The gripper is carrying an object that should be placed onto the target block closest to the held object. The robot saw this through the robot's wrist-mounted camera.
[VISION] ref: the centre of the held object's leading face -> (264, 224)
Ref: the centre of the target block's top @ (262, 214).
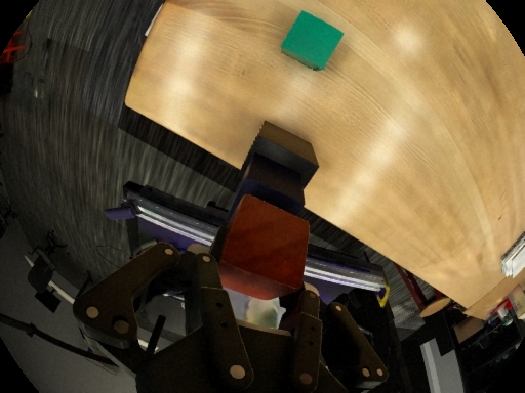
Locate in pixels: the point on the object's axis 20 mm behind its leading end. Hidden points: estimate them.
(258, 247)

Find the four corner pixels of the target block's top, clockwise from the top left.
(246, 177), (305, 204), (275, 243), (224, 222)

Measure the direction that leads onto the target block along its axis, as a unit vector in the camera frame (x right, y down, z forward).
[0.10, -0.55, 0.83]

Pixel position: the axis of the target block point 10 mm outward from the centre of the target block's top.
(261, 222)

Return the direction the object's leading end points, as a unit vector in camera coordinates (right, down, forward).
[0.22, -0.73, 0.65]

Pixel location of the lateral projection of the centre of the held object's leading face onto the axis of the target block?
(261, 222)

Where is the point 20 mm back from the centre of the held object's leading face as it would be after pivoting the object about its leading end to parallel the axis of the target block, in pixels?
(261, 243)

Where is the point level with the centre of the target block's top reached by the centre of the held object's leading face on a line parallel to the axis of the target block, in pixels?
(265, 215)

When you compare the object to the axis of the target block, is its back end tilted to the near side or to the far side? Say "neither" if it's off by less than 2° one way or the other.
Far side

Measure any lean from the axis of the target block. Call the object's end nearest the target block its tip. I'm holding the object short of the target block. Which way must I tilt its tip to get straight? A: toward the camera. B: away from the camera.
B

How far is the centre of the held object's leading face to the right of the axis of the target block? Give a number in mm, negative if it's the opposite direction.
2.7

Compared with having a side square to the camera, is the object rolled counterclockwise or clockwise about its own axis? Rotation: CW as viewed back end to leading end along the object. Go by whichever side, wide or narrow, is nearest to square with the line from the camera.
Clockwise

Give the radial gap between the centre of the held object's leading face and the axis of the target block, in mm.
2.8
